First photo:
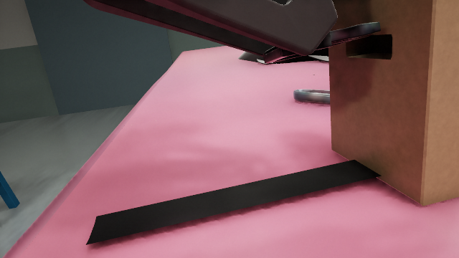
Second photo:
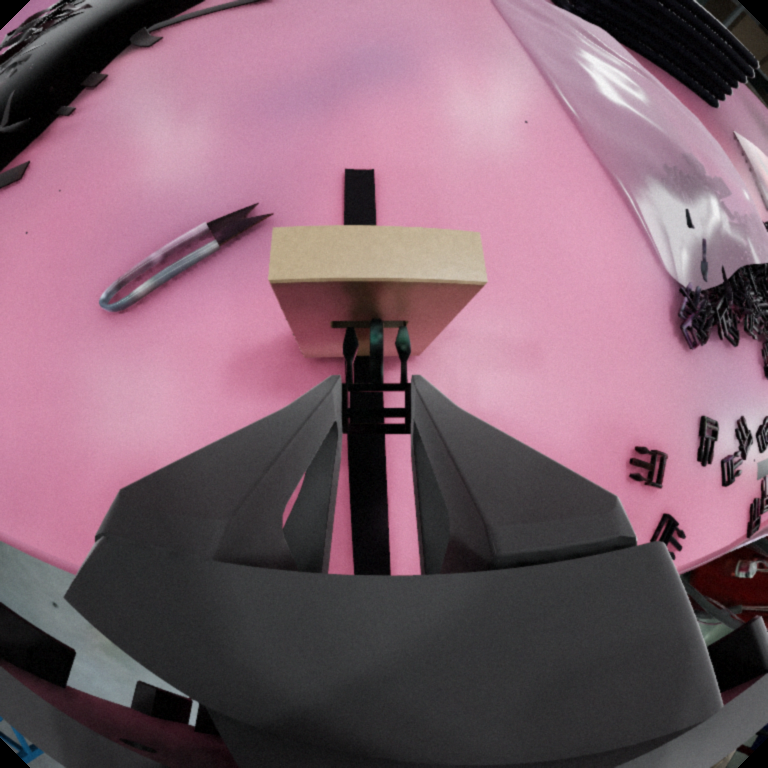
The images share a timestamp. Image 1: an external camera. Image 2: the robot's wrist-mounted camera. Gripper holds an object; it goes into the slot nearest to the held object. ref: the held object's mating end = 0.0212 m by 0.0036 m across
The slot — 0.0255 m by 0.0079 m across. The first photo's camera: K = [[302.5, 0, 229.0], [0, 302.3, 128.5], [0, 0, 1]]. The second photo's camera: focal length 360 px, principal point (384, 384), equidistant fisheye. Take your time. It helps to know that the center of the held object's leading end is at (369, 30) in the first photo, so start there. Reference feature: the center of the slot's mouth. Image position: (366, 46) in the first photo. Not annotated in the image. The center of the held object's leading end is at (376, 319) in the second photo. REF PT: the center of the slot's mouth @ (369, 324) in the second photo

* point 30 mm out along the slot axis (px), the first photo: (287, 58)
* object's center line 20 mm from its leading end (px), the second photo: (376, 382)
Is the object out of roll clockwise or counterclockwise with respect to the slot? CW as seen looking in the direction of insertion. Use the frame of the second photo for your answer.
counterclockwise
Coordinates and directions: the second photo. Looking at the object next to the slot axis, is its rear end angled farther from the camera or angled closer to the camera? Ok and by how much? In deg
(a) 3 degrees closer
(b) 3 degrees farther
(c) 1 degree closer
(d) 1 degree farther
b
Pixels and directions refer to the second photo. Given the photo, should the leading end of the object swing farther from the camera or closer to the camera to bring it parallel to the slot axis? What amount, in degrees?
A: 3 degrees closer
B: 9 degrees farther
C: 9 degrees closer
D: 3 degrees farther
D
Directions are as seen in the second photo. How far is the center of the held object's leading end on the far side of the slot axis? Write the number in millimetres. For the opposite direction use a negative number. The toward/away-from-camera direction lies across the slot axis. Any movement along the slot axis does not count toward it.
-5.2
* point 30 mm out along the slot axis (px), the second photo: (372, 415)
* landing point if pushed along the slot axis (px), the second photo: (376, 319)
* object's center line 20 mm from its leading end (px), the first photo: (315, 42)
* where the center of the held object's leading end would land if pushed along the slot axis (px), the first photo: (370, 30)
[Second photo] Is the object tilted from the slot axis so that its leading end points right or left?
right
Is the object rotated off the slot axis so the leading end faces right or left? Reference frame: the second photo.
right
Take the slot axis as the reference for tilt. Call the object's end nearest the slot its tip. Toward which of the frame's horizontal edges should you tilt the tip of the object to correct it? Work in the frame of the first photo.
Toward the bottom edge
